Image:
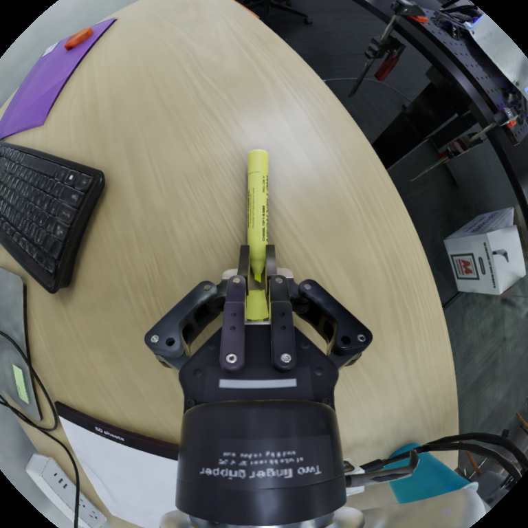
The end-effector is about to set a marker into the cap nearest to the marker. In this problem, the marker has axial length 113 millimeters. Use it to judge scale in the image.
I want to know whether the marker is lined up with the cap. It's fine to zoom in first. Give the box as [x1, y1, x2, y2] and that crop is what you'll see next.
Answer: [220, 220, 320, 320]
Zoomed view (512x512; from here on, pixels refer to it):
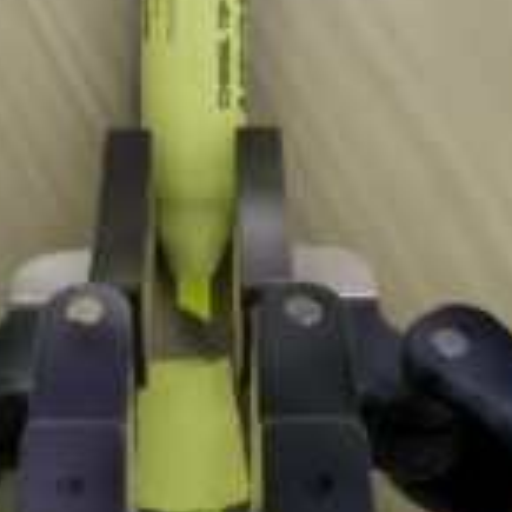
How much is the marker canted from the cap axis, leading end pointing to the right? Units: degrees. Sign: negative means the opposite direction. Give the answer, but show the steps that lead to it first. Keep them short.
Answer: Leading end at (199, 319)
50 mm back along its center line: (199, 10)
If it were straight, that would be at (182, 14)
The difference has a component of 17.1 px to the right
At about 6.14 px/mm, that's 17.1 / 6.14 = 2.8 mm
Its rear end leans asin(2.8 / 50) = 3° that way, so its leading end points to the left
Final answer: -3
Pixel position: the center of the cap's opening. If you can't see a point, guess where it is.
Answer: (183, 362)
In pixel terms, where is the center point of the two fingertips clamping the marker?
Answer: (192, 180)
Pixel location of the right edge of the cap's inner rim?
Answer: (224, 360)
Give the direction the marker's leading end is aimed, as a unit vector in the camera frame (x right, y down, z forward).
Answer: [0.00, 1.00, 0.04]
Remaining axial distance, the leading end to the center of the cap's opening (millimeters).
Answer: 6.7 mm
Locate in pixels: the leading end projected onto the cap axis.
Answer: (181, 321)
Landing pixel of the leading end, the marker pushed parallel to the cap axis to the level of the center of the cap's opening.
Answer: (201, 360)
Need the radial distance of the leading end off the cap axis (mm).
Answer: 3.6 mm
